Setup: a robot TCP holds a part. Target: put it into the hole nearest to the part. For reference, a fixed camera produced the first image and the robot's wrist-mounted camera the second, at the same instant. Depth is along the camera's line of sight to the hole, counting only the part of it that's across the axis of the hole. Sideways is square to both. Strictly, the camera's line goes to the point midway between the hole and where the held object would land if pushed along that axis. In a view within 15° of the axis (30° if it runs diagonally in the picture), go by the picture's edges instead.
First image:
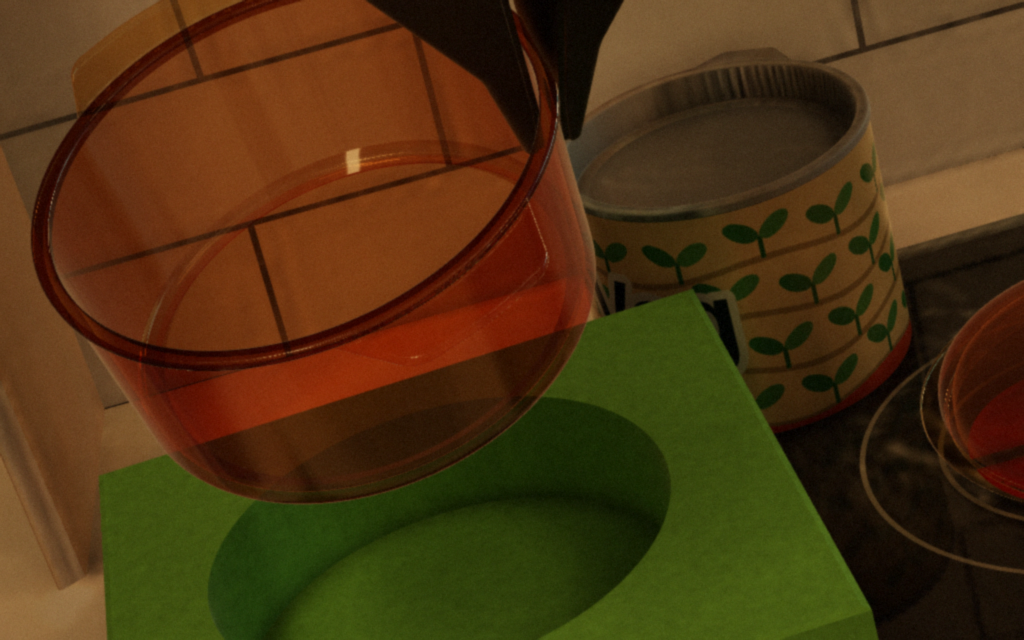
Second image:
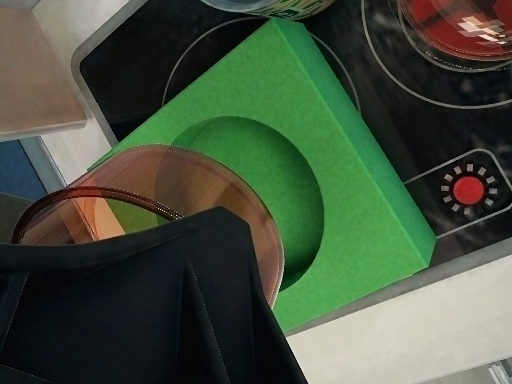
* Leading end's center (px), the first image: [366, 320]
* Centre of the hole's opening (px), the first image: [437, 529]
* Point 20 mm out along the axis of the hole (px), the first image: [406, 434]
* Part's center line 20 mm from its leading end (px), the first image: [327, 237]
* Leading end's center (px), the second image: [181, 240]
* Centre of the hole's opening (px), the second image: [233, 210]
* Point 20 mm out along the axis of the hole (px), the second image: [211, 222]
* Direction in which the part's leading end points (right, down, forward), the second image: [0.30, -0.49, 0.82]
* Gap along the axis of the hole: 42.8 mm
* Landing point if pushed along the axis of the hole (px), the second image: [232, 210]
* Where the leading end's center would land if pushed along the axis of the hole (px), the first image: [434, 529]
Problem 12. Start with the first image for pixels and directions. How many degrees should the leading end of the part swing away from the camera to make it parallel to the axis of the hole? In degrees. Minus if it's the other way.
-16
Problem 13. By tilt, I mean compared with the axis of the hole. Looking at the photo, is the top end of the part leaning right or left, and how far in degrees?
Left, 5°
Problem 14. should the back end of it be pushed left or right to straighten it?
right
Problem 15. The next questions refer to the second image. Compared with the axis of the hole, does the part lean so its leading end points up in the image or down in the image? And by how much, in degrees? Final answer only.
16° up
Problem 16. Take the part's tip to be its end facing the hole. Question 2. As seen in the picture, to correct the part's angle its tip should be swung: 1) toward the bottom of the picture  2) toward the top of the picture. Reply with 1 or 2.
1
